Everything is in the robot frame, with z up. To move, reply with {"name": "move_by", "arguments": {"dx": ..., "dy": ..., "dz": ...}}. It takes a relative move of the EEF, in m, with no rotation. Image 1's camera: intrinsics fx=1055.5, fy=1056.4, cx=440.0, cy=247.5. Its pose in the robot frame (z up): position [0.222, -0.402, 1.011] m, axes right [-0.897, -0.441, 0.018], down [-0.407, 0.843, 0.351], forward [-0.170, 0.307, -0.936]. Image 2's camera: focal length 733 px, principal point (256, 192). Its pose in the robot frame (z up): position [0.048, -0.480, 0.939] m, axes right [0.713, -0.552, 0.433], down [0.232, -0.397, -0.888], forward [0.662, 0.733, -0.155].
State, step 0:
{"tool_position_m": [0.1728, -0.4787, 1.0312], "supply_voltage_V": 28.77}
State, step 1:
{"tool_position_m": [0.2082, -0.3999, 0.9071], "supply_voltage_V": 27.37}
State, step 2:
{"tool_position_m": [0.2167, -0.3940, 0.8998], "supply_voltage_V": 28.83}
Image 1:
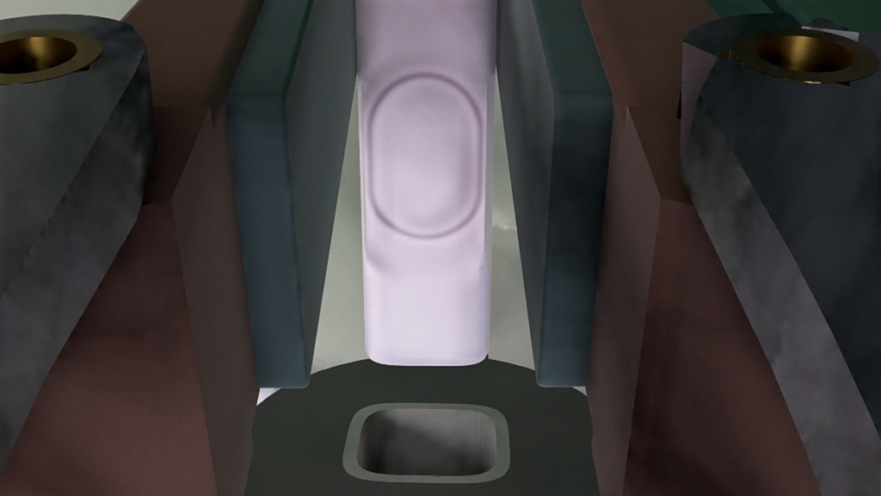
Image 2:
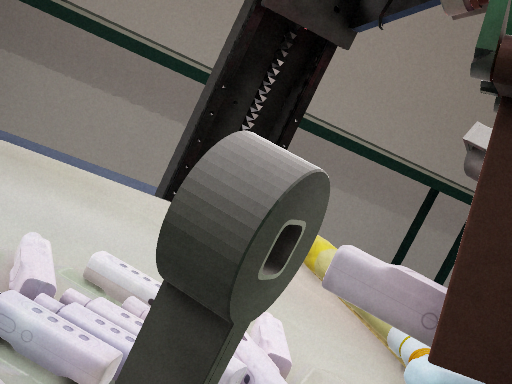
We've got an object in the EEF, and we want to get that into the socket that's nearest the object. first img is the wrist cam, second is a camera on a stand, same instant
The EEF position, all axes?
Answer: [0.2167, -0.3940, 0.8998]

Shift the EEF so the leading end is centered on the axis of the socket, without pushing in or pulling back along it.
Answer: {"name": "move_by", "arguments": {"dx": 0.0000, "dy": 0.0000, "dz": -0.0038}}

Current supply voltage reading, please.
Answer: 28.83 V
